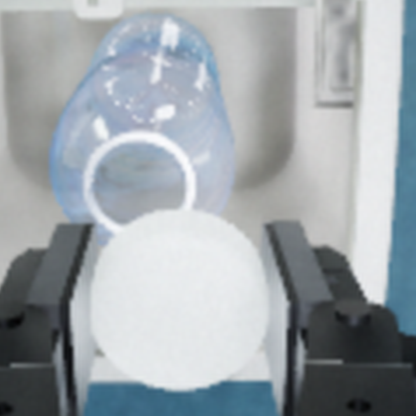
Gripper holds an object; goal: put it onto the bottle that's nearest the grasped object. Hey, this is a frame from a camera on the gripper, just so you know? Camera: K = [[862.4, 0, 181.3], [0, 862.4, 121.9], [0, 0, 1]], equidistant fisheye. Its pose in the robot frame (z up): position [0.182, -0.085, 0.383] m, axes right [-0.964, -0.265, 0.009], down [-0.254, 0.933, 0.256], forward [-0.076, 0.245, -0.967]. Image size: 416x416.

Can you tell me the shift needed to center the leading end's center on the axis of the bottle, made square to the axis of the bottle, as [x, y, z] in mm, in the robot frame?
[8.2, 8.8, 0.0]
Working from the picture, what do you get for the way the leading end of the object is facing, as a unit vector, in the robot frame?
[0.00, -0.01, -1.00]
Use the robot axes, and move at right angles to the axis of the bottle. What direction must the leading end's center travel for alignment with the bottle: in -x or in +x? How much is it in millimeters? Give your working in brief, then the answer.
Move right ≈ -9.9 mm, along [-0.98, -0.21, 0.00]
Move away from the camera ≈ 6.9 mm, along [-0.21, 0.98, 0.00]
x: -9.9 × -0.98 + 6.9 × -0.21 = 8.3 mm
Answer: +x, 8.3 mm
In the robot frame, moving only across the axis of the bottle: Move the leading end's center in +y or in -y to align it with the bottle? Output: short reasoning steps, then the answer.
Move right ≈ -9.9 mm, along [-0.98, -0.21, 0.00]
Move away from the camera ≈ 6.9 mm, along [-0.21, 0.98, 0.00]
y: -9.9 × -0.21 + 6.9 × 0.98 = 8.8 mm
Answer: +y
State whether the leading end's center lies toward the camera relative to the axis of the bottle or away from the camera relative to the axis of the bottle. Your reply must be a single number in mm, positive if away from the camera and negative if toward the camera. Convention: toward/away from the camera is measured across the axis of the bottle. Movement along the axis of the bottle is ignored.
-6.9
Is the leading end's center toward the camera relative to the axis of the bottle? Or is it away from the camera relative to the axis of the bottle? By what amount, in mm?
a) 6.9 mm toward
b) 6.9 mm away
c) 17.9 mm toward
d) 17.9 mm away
a
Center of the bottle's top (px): (139, 186)
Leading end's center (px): (179, 289)
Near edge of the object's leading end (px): (184, 208)
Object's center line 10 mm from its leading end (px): (179, 314)
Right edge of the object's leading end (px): (266, 292)
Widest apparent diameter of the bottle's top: 116 px
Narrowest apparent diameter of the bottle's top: 109 px
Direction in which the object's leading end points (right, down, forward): [-0.01, -0.26, 0.96]
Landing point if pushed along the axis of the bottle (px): (177, 164)
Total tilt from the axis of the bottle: 0 degrees
